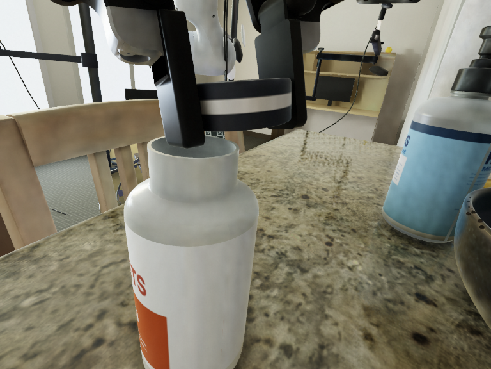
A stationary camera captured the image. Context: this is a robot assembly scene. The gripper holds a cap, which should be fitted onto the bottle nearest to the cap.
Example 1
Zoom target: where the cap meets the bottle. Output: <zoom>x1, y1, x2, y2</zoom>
<zoom>100, 0, 370, 270</zoom>
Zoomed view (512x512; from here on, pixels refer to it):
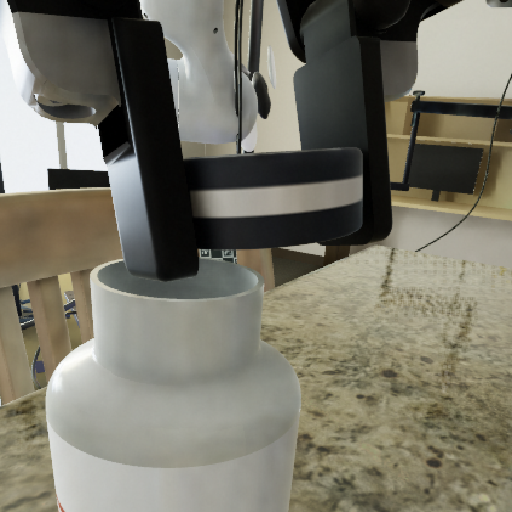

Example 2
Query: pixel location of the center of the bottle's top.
[180, 274]

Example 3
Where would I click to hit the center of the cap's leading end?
[263, 230]

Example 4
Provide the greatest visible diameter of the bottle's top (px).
174

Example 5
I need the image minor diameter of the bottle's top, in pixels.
45

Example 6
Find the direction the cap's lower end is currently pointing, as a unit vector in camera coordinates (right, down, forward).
[0.06, 0.92, 0.39]

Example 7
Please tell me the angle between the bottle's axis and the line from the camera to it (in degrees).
75

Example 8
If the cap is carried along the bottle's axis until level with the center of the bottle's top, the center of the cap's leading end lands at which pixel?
[260, 267]

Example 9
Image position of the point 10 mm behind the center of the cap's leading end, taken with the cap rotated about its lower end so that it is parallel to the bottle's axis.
[266, 178]

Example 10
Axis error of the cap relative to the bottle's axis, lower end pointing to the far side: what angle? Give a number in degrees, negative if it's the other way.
-1

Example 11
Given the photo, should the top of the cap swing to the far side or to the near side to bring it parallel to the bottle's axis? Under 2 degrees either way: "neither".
neither

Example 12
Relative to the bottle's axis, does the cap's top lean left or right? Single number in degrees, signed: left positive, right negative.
8

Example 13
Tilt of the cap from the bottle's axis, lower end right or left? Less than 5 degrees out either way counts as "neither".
right

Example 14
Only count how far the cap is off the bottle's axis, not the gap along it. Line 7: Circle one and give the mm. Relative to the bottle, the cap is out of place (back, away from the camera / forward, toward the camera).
Back, away from the camera, 10 mm

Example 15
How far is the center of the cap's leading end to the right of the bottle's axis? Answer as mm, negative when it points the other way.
16

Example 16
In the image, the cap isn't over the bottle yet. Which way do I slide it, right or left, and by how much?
Left, 16 mm
